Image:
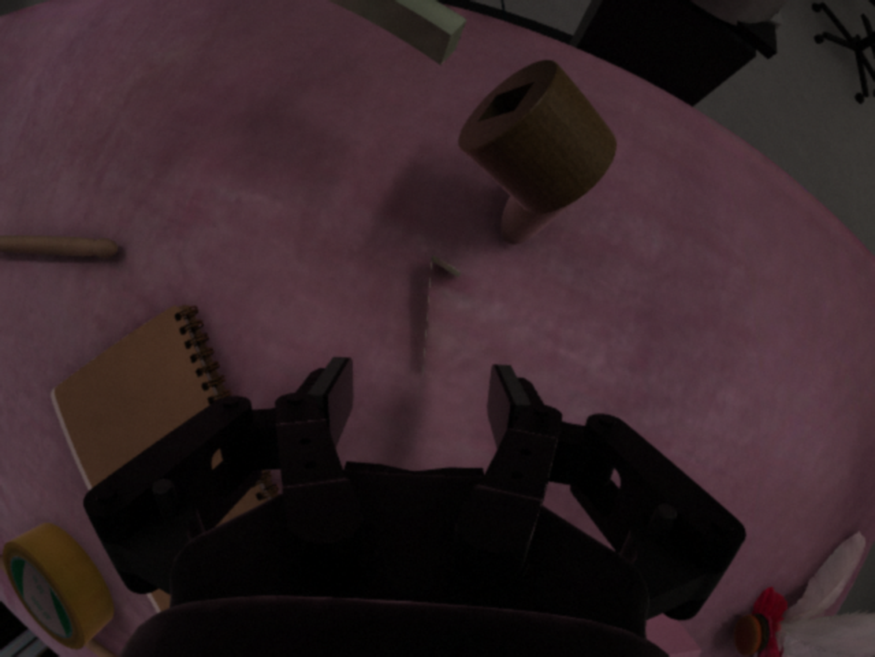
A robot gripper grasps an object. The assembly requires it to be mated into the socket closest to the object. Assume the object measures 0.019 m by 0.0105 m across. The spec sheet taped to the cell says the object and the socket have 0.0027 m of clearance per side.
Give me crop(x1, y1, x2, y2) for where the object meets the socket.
crop(350, 0, 620, 270)
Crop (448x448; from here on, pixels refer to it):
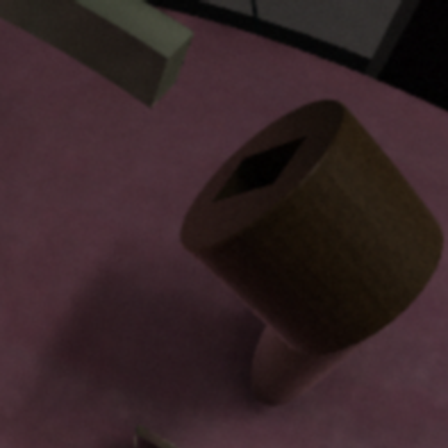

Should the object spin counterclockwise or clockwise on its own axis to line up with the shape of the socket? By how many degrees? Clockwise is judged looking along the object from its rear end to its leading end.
clockwise, 1°

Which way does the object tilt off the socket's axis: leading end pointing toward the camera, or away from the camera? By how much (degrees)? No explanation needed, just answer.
toward, 19°

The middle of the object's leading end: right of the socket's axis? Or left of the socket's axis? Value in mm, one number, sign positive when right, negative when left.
3

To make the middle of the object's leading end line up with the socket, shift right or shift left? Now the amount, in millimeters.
left, 3 mm

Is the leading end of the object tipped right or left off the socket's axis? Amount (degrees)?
right, 10°
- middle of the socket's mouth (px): (257, 169)
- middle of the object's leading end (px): (171, 71)
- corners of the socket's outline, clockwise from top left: (243, 158), (307, 135), (273, 183), (211, 203)
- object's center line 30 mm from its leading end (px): (54, 6)
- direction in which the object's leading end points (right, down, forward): [0.82, 0.55, 0.17]
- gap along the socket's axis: 29 mm
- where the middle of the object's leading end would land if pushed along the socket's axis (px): (268, 162)
